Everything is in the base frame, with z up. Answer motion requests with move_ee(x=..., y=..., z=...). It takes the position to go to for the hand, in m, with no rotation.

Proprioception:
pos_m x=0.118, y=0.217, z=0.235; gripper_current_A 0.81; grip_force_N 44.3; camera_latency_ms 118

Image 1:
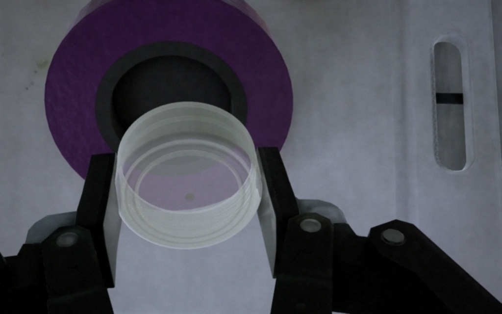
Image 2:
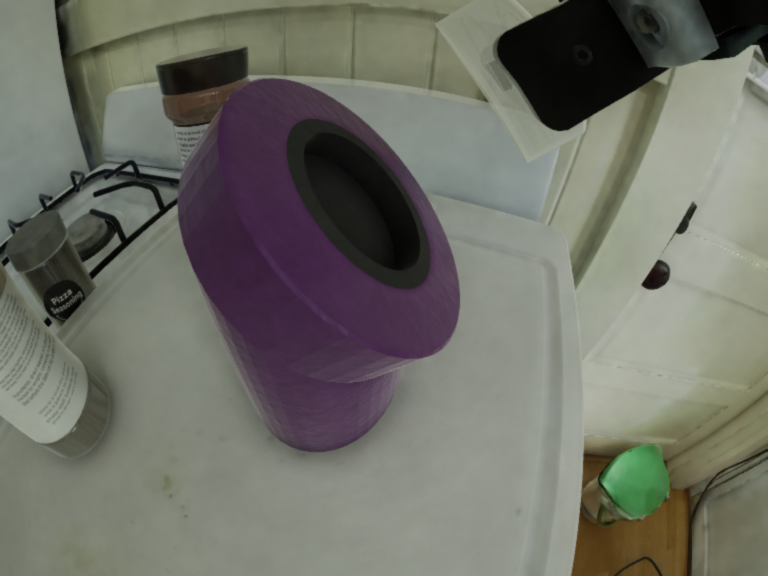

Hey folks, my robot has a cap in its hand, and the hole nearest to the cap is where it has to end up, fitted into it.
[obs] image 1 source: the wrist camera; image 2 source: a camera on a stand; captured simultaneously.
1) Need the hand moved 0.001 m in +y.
move_ee(x=0.118, y=0.218, z=0.235)
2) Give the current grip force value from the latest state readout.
44.3 N
